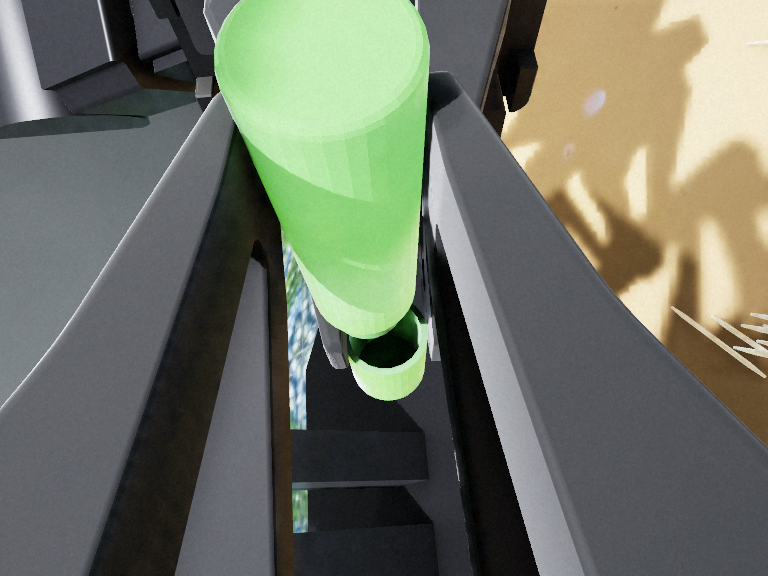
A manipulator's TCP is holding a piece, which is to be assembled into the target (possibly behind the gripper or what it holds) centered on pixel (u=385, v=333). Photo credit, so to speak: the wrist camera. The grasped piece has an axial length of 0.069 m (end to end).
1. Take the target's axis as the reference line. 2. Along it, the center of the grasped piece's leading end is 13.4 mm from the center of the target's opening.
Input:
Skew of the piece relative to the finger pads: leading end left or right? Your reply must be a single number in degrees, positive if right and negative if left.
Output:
0
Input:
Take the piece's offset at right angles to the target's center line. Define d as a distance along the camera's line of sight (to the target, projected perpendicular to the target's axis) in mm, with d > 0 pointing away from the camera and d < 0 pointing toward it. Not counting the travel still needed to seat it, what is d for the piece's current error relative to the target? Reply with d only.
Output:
1.8
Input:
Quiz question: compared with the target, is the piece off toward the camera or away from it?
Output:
Away from it
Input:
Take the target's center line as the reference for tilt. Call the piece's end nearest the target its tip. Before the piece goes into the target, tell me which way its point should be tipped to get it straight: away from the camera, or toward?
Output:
Toward
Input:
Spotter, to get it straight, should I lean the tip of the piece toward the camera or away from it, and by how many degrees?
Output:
Toward the camera, 4°
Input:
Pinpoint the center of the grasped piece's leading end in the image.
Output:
[367, 303]
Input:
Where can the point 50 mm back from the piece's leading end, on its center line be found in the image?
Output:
[341, 162]
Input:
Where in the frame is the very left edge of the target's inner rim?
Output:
[348, 338]
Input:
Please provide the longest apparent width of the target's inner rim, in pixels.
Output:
72 px
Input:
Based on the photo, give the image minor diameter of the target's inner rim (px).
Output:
67 px
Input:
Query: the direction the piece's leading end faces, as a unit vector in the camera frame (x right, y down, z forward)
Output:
[0.03, 0.36, 0.93]
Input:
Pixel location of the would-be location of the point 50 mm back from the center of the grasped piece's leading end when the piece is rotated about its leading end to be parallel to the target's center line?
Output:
[340, 139]
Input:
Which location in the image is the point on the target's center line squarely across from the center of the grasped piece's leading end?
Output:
[382, 310]
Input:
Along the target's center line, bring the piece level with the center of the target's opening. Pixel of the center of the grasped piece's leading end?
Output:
[370, 327]
